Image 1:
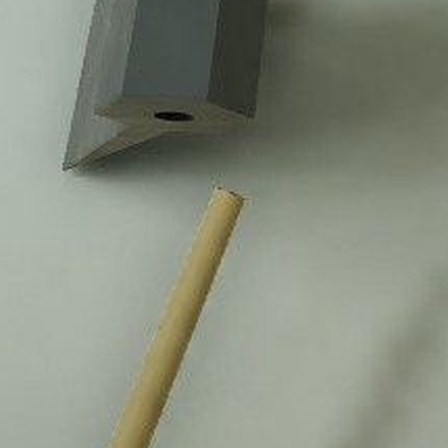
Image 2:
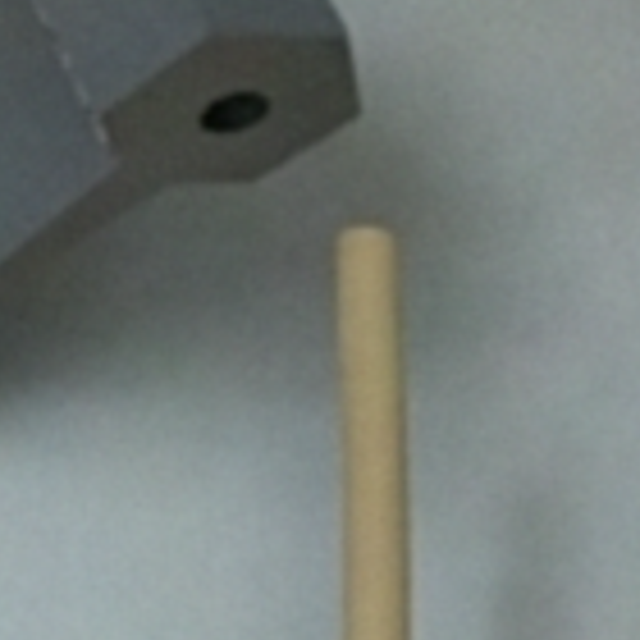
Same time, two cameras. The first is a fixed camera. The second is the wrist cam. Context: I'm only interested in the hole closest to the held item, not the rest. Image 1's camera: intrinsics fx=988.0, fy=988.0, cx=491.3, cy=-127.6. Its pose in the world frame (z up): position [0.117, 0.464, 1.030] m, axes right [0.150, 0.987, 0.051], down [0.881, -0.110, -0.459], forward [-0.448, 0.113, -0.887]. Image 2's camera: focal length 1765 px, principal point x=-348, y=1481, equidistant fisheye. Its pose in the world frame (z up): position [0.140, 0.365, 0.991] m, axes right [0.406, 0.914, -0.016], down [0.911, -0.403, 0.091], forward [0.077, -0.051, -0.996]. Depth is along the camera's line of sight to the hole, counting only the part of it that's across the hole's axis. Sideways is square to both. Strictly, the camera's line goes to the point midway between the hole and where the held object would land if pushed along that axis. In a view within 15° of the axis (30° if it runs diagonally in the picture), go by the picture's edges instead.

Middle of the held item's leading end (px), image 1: x=230, y=192
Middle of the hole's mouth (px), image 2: x=234, y=113
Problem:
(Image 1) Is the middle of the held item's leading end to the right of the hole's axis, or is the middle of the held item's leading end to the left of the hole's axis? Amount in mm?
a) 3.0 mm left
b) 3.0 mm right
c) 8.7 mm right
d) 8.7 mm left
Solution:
c
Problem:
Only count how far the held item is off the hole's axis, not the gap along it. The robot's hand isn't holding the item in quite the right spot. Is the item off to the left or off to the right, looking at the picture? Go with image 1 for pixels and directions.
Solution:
It's off to the right.
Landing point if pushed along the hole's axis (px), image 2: x=317, y=141
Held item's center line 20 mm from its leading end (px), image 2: x=375, y=492
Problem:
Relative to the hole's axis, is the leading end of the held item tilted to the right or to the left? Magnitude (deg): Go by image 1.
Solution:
15.6° right
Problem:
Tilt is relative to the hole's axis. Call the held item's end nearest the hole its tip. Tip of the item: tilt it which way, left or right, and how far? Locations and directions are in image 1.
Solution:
15.6° to the left
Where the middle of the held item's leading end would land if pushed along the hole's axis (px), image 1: x=238, y=124
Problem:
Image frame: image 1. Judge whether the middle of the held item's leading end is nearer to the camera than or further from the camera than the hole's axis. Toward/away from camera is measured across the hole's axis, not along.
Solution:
Further
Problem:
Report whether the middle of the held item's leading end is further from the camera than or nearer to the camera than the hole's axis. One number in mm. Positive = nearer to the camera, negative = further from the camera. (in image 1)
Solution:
-2.4
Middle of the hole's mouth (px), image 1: x=174, y=116
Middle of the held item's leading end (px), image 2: x=366, y=241
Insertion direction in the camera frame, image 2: [-0.26, -0.96, -0.08]
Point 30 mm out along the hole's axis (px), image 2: x=400, y=477
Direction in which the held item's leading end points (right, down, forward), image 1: [0.32, -0.89, 0.33]
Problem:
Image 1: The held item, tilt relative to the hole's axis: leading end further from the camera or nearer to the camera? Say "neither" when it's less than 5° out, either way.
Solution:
Nearer
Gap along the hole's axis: 9.2 mm
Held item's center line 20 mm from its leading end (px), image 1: x=168, y=346
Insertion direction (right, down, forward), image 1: [0.00, -0.89, 0.46]
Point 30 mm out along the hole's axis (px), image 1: x=137, y=362
